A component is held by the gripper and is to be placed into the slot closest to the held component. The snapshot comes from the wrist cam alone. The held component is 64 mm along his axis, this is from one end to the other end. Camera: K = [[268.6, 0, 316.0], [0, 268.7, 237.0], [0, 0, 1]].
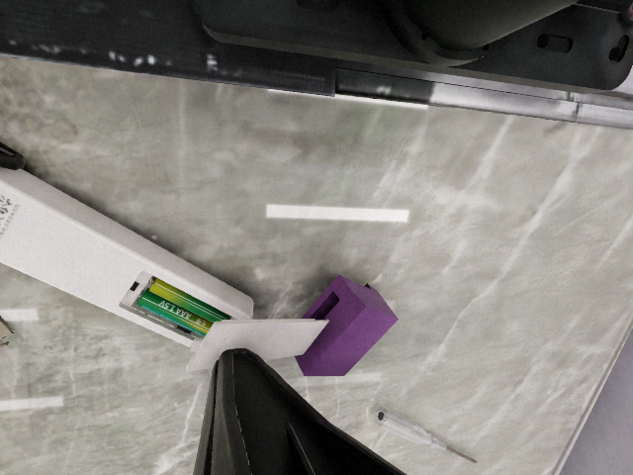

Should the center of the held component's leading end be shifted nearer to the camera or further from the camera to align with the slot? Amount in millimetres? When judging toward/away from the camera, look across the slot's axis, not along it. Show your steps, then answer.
Leading end at [316, 336], slot at [319, 314]
Gap along the axis ≈ 2.7 mm
Pushed straight in, it lands at [319, 337]
Its miss has a component of 4.1 px nearer to the camera
Scale that way ≈ 1.5 px/mm
Offset = 4.1 / 1.5 = 2.7 mm
Answer: further, 2.7 mm

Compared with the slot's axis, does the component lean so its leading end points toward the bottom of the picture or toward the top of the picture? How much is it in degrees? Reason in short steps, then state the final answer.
Leading end at [316, 336]
50 mm back along its center line: [228, 344]
If it were straight, that would be at [234, 323]
The difference has a component of 21.7 px toward the bottom of the picture
At about 2.89 px/mm, that's 21.7 / 2.89 = 7.5 mm
Its tail end leans asin(7.5 / 50) = 9° that way, so its leading end points toward the top of the picture
Answer: up, 9°

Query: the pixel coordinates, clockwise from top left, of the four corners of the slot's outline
[333, 290], [340, 299], [306, 338], [300, 328]

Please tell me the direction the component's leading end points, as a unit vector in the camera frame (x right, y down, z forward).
[0.65, 0.21, 0.73]
